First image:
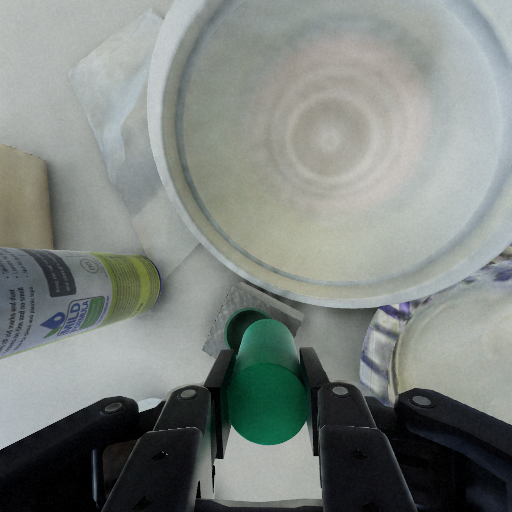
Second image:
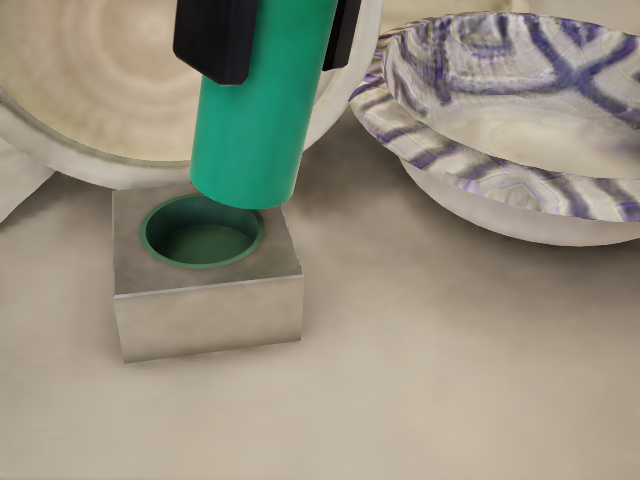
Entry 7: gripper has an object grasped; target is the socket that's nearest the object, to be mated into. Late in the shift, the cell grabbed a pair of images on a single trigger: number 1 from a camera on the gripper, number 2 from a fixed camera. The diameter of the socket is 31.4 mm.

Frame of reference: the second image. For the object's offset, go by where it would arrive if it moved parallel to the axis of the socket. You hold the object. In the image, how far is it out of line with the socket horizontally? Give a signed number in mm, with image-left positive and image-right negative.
-11.4 mm
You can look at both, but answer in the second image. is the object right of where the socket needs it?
yes
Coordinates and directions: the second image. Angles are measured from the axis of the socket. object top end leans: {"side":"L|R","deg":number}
{"side":"R","deg":9.9}
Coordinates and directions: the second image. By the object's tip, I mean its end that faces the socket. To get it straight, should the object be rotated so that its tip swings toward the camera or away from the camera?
Away from the camera
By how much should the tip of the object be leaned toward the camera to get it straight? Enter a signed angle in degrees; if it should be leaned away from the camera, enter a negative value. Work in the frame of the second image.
-2.4°
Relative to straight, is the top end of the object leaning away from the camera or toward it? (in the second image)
It leans 2.4 degrees away from the camera.
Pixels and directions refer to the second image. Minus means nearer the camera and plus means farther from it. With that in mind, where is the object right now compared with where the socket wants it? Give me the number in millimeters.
+5.8 mm
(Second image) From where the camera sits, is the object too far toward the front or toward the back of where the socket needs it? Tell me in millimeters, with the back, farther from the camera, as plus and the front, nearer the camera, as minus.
+5.8 mm
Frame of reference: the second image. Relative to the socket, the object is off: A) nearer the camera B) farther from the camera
B
